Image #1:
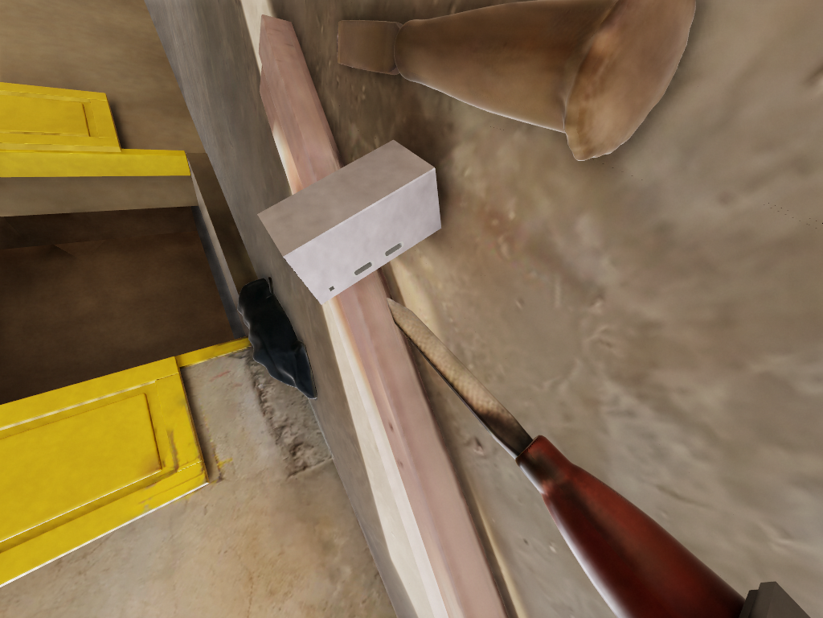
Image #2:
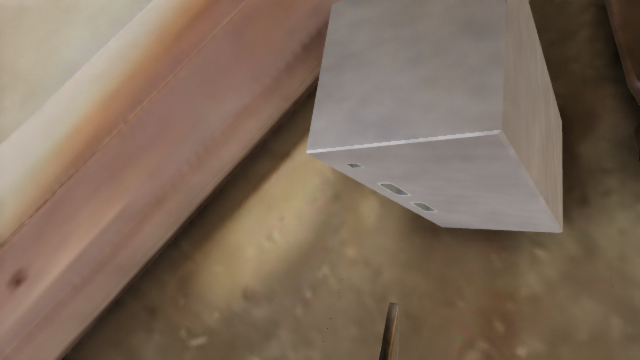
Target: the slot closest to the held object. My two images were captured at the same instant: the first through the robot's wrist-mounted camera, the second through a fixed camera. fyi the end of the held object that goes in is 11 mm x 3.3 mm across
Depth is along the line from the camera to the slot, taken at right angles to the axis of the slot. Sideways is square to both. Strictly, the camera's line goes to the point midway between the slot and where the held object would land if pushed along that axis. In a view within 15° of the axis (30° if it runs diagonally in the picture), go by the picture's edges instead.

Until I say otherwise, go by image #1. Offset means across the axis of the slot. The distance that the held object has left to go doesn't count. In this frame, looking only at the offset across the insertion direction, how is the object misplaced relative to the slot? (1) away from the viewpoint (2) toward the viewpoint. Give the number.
2
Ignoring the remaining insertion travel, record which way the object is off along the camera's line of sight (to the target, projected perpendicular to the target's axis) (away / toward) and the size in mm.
Toward, 4 mm
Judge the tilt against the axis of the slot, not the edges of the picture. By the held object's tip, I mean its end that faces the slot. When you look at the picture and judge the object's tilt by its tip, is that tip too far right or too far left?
The tip is too far left.
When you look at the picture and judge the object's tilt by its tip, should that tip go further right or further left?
The tip should go further right.
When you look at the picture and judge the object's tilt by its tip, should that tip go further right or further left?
The tip should go further right.
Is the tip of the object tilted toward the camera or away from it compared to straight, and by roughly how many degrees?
Toward the camera, 2.8°
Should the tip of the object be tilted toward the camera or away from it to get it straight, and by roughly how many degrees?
Away from the camera, 2.8°
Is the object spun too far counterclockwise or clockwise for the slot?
Clockwise
